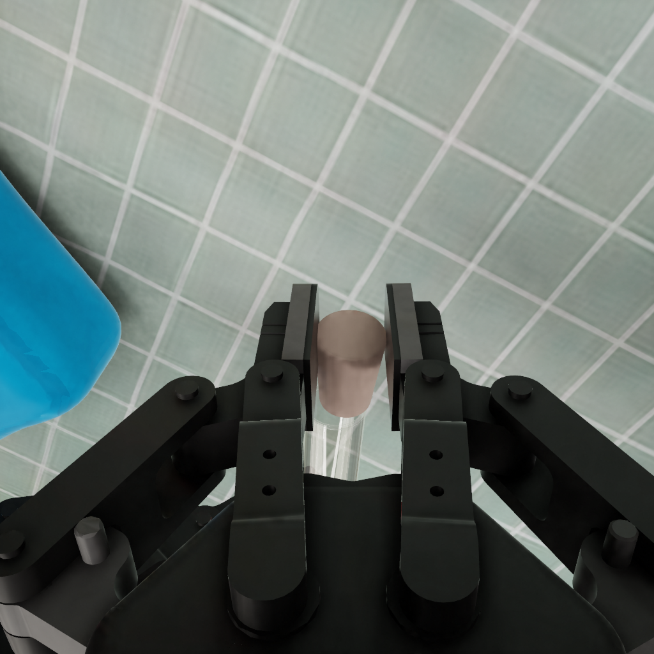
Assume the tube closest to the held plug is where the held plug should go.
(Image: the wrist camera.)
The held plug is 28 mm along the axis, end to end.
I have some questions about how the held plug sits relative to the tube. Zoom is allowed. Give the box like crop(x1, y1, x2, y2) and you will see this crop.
crop(260, 270, 430, 440)
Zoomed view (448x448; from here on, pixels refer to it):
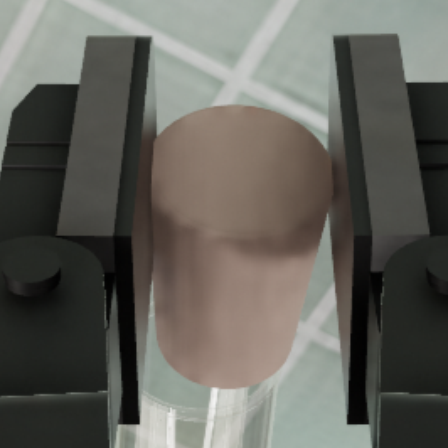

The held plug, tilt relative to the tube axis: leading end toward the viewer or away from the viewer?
Away

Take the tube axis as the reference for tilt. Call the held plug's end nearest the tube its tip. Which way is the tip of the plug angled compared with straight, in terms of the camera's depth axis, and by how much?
Away from the camera, 7°

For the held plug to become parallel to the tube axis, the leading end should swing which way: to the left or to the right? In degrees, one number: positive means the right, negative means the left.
0

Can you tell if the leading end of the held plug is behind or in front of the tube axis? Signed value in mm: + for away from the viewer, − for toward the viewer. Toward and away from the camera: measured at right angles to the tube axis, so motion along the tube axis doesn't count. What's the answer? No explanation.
0.3
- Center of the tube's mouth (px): [197, 352]
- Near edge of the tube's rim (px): [192, 406]
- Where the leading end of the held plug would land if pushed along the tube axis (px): [222, 352]
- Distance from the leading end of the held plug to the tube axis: 2.9 mm
